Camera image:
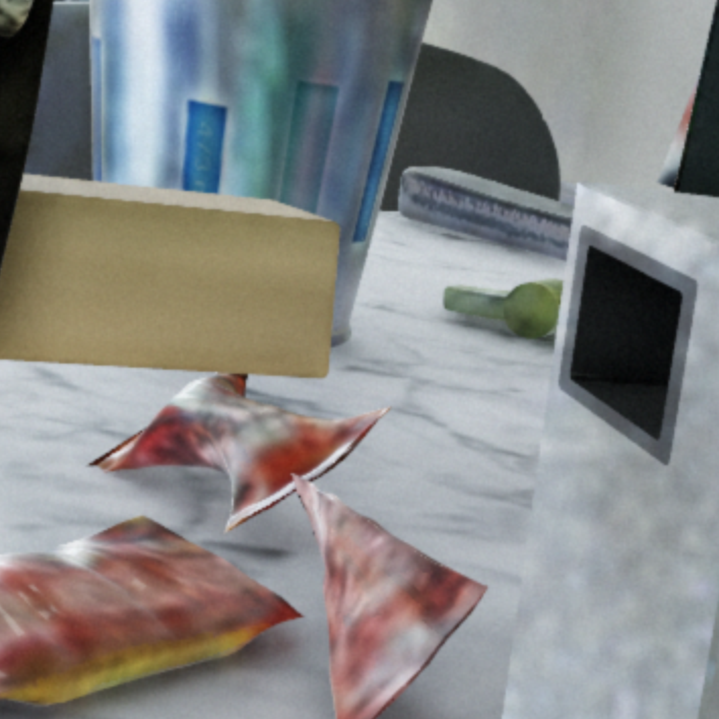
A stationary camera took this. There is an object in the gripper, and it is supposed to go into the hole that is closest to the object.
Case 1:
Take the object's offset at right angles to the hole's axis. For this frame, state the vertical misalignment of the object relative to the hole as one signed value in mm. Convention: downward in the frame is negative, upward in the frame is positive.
+3 mm
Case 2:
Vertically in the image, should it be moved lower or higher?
Lower
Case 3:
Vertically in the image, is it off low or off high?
High
